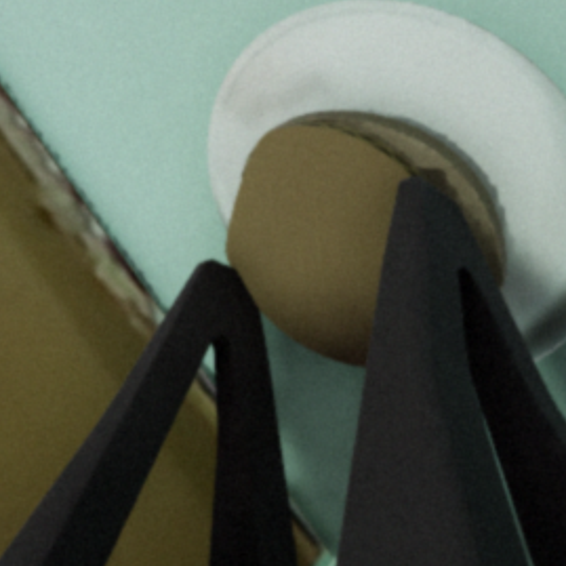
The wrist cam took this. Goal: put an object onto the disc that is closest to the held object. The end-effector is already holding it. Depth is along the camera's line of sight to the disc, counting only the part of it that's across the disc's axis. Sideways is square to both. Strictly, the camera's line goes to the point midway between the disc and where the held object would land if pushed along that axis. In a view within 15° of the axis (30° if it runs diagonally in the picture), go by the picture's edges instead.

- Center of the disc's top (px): (356, 243)
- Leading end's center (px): (333, 245)
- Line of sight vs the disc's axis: 40 degrees
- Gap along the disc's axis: 1.5 mm
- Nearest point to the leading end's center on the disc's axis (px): (353, 247)
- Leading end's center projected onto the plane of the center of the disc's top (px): (336, 242)
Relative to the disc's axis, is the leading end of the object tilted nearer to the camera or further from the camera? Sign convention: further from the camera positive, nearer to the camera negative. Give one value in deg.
-1
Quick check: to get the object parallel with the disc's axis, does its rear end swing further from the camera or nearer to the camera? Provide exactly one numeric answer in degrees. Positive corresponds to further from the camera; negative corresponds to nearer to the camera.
-1
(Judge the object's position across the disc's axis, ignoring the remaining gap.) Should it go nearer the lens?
Yes
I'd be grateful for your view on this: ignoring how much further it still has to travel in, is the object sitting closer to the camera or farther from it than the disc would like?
farther
